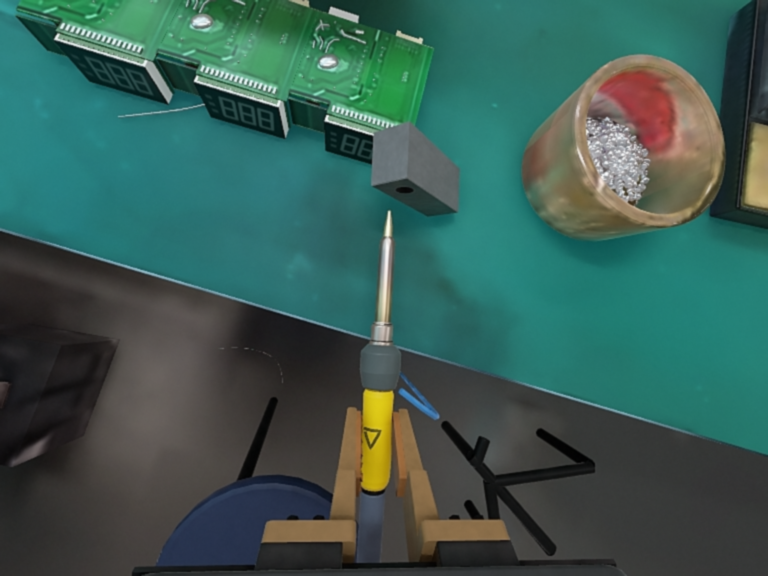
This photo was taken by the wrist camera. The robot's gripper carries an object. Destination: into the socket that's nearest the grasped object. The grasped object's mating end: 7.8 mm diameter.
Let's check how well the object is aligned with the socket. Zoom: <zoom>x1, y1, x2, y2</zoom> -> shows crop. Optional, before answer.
<zoom>340, 160, 440, 260</zoom>
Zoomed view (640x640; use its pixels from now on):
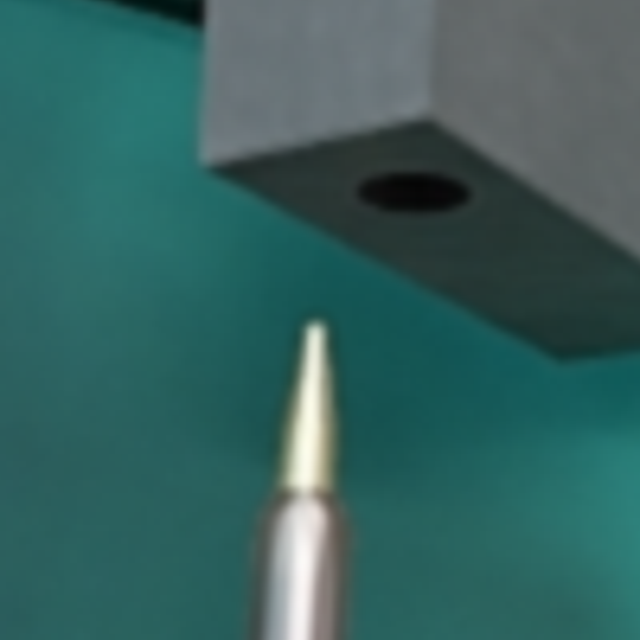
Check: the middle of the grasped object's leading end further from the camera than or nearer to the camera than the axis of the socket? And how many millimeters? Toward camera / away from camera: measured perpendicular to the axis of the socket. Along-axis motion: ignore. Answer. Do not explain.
0.3 mm further
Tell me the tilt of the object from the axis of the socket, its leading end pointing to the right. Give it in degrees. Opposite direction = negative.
1
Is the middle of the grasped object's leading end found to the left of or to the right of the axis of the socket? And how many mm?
7.2 mm left
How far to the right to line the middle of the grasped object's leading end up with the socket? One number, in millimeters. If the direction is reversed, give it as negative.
7.2
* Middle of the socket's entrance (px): (413, 193)
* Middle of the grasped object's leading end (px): (316, 322)
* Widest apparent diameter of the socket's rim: 116 px
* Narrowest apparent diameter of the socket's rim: 41 px
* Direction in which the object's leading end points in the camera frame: [0.06, -1.00, 0.07]
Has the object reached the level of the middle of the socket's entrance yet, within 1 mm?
No
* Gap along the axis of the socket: 10.5 mm
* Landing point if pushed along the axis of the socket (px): (321, 191)
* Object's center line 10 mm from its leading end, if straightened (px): (310, 447)
